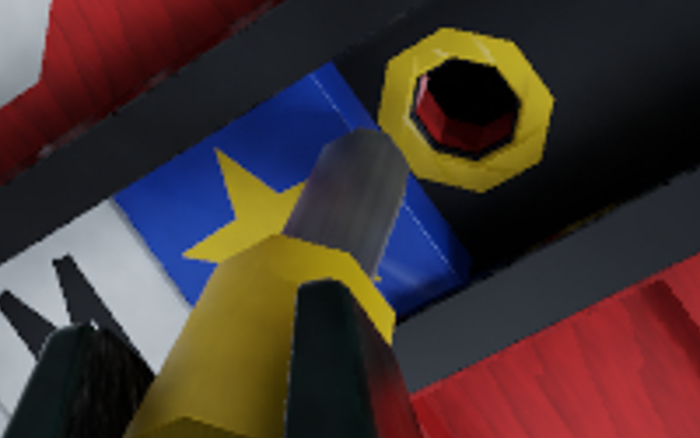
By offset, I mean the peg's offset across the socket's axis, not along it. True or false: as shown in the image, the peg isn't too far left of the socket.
False
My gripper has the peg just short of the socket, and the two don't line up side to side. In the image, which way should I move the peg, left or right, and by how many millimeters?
Right, 7 mm
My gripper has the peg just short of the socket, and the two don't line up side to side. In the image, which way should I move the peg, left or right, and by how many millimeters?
Right, 7 mm
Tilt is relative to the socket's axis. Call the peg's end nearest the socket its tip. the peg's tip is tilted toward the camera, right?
yes
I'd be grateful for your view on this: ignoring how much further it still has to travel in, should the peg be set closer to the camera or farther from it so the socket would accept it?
closer
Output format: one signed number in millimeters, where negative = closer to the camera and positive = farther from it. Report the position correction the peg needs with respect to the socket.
-5
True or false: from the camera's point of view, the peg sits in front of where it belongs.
False
